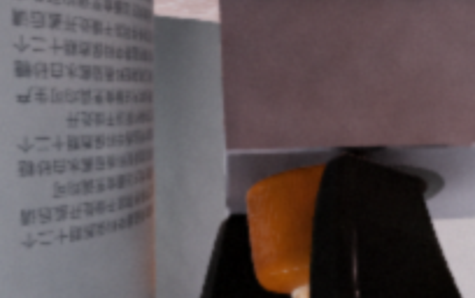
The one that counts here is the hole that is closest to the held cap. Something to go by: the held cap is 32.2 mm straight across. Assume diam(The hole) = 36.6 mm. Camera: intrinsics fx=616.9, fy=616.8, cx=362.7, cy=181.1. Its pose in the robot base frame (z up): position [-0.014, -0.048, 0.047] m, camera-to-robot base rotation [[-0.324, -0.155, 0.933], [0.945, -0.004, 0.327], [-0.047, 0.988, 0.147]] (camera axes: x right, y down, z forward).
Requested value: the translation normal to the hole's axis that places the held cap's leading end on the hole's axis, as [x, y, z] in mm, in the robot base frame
[8.0, 10.2, 4.2]

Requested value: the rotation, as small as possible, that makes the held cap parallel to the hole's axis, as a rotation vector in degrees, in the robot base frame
[1, 1, 0]

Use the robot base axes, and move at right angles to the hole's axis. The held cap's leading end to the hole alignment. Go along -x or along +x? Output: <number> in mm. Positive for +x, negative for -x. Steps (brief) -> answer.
Move right ≈ 7.1 mm, along [-0.26, 0.95, -0.14]
Move to the far side ≈ 11.7 mm, along [0.85, 0.30, 0.44]
x: 7.1 × -0.26 + 11.7 × 0.85 = 8.1 mm
Answer: 8.1

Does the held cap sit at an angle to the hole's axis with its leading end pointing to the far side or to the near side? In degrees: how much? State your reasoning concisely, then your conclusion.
If it were straight, the held cap would be seen about 73° from end-on
It's seen about 72° from end-on
Its back end leans 73 - 72 = 1° to the near side, so its leading end points to the far side
Answer: Far side, 1°

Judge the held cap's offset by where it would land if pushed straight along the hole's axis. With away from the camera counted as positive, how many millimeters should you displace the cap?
11.7 mm

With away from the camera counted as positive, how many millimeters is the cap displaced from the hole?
-11.7 mm

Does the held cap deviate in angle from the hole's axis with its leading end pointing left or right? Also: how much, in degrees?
Left, 1°

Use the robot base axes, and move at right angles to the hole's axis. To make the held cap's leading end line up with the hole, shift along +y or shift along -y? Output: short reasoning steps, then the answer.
Move right ≈ 7.1 mm, along [-0.26, 0.95, -0.14]
Move to the far side ≈ 11.7 mm, along [0.85, 0.30, 0.44]
y: 7.1 × 0.95 + 11.7 × 0.3 = 10.3 mm
Answer: +y
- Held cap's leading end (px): [319, 189]
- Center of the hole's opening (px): [351, 196]
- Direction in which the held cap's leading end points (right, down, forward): [-0.13, -0.94, 0.31]
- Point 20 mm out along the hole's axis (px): [360, 279]
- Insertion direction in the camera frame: [-0.11, -0.95, 0.30]
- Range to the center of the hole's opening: 14.8 cm
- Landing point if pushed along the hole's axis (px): [319, 184]
